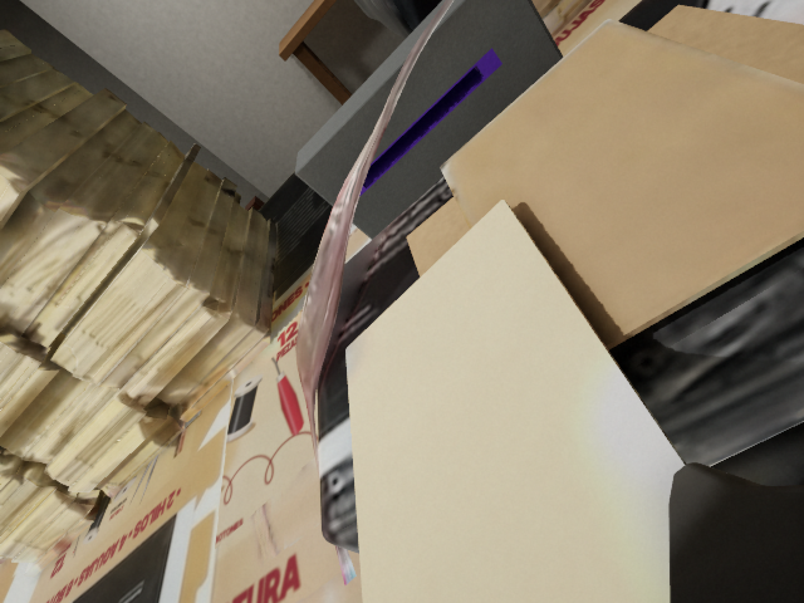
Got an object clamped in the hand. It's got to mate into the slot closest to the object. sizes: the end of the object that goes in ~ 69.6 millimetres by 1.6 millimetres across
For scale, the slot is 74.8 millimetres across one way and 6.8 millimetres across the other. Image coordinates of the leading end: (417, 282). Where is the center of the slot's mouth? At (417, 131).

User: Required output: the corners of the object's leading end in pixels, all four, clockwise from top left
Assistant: (345, 348), (502, 198), (506, 201), (349, 350)
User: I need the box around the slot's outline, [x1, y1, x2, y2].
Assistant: [356, 65, 484, 188]
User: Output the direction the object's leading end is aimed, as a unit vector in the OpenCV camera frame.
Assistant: [-0.14, -0.64, 0.76]
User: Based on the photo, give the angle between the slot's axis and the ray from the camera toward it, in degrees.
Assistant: 21
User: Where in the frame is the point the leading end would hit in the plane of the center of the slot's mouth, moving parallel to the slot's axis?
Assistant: (384, 152)
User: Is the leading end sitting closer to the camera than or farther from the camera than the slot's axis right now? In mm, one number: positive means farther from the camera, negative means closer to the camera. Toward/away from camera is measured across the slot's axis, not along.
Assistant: 3.7
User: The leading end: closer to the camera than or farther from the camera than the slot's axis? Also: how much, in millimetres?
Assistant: 3.7 mm farther
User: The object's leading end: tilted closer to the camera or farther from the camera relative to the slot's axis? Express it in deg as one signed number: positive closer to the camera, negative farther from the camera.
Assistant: 1
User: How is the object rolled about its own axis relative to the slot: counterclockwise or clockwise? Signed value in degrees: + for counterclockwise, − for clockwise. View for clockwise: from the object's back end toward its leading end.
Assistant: 6
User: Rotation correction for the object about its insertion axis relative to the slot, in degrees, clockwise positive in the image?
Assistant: +6
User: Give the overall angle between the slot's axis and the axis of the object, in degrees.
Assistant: 1
